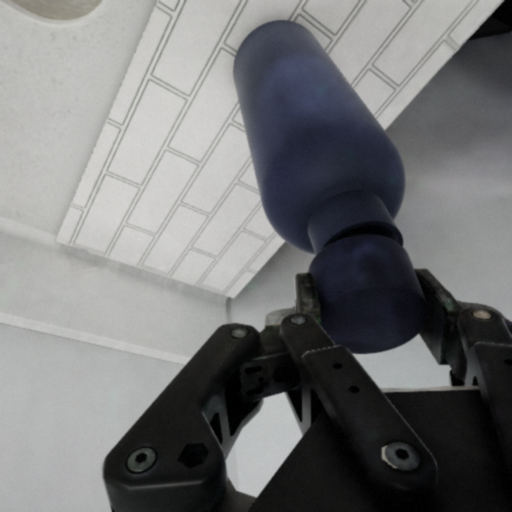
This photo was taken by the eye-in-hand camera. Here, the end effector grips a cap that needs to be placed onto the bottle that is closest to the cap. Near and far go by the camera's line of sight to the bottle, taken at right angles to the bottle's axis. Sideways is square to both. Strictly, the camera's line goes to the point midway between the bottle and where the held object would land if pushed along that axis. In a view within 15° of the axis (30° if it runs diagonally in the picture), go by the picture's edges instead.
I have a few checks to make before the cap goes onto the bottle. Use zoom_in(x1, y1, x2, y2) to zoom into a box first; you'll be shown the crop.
zoom_in(280, 200, 430, 350)
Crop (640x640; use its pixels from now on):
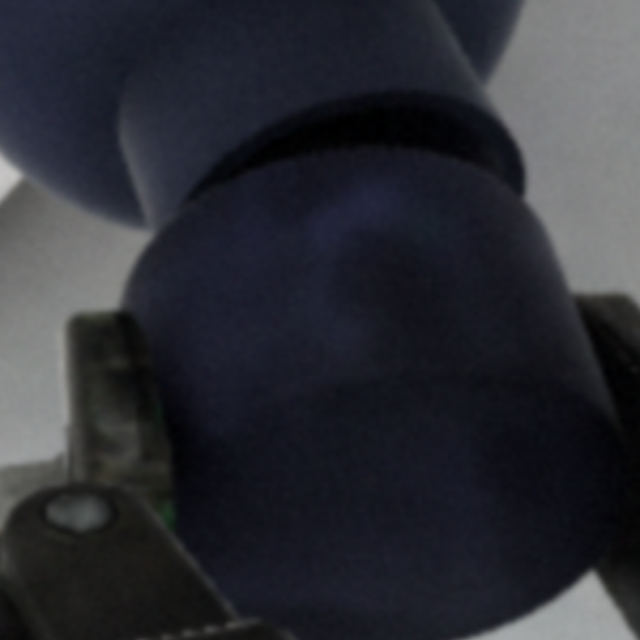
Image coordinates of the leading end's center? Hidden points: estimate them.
[332, 303]
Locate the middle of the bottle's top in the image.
[344, 232]
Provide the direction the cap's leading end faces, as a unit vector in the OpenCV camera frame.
[0.02, -0.69, 0.72]
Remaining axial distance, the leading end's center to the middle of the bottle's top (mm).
5.7 mm
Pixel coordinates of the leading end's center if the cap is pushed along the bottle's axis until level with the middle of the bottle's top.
[315, 263]
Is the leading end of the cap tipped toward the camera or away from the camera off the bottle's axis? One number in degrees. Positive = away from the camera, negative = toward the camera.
4
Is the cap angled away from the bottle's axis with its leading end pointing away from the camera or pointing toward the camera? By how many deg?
4° away
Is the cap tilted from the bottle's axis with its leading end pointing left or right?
right
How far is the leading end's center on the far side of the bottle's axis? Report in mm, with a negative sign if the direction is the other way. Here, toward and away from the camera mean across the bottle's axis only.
2.7
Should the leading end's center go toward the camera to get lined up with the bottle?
yes
